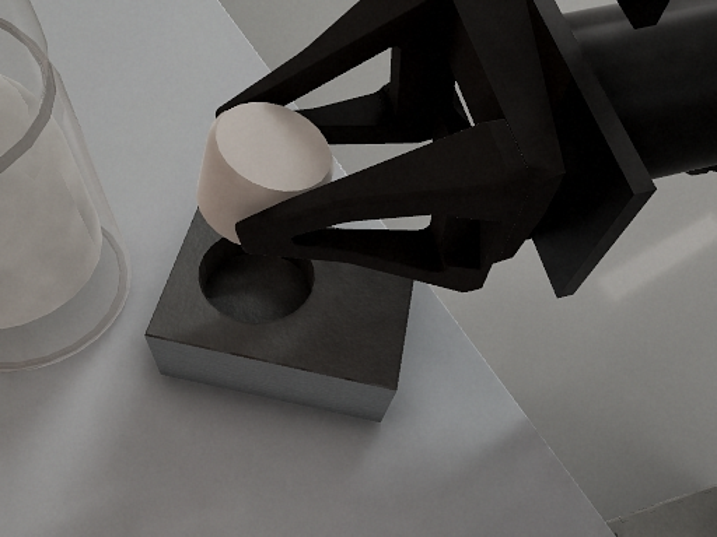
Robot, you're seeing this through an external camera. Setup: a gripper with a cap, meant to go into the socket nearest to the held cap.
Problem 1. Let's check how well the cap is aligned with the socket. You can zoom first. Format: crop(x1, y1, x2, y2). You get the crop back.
crop(70, 70, 380, 380)
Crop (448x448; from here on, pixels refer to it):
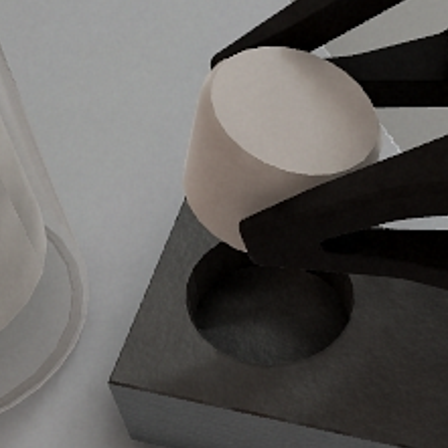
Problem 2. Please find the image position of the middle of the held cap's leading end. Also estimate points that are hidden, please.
(268, 190)
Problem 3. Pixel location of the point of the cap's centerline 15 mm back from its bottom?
(283, 151)
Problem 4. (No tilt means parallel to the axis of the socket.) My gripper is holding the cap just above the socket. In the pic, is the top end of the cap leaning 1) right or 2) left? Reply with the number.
1
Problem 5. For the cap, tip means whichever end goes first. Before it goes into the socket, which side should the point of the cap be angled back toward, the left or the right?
It should be angled back toward the right.
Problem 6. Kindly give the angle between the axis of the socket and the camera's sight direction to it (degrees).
31
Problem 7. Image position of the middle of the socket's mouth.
(271, 294)
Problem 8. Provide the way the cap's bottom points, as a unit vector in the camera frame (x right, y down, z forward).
[-0.35, 0.47, 0.81]
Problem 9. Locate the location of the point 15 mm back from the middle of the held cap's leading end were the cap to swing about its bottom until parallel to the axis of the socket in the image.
(266, 147)
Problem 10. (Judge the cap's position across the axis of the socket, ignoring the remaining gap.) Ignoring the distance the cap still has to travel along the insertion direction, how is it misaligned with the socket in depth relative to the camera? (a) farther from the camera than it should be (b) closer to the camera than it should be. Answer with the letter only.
a
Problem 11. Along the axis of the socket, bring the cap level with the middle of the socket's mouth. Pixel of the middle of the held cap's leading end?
(271, 279)
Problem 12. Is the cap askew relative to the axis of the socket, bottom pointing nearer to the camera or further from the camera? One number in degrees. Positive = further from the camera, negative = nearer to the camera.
3
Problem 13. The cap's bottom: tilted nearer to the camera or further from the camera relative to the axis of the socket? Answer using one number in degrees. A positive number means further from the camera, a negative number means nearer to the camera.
3
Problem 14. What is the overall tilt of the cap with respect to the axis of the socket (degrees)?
14
